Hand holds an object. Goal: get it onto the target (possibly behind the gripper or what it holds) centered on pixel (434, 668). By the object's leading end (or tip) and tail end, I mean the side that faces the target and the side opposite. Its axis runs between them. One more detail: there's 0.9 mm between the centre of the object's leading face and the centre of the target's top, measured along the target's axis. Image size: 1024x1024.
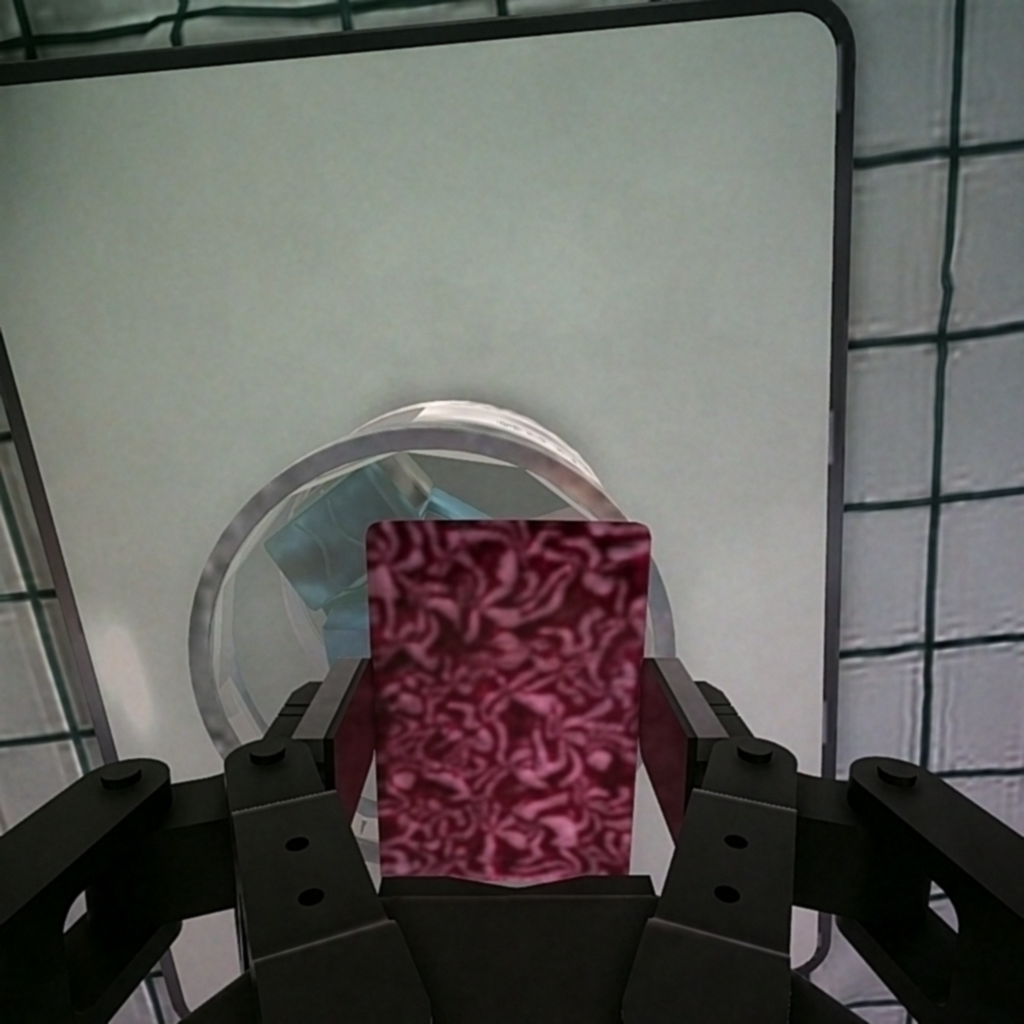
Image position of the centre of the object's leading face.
(504,713)

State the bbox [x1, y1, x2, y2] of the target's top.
[192, 425, 674, 870]

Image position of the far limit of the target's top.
(425,871)

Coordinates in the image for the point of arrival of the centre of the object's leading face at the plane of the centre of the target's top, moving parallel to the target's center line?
(504,710)

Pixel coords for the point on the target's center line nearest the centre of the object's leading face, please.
(434,670)

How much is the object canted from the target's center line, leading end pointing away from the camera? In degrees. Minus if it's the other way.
-1

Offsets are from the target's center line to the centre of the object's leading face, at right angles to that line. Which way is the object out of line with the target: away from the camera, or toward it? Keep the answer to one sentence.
It is out of line away from the camera.

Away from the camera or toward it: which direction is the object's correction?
Toward the camera.

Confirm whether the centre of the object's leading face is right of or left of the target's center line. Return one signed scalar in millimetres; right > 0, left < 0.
15.3
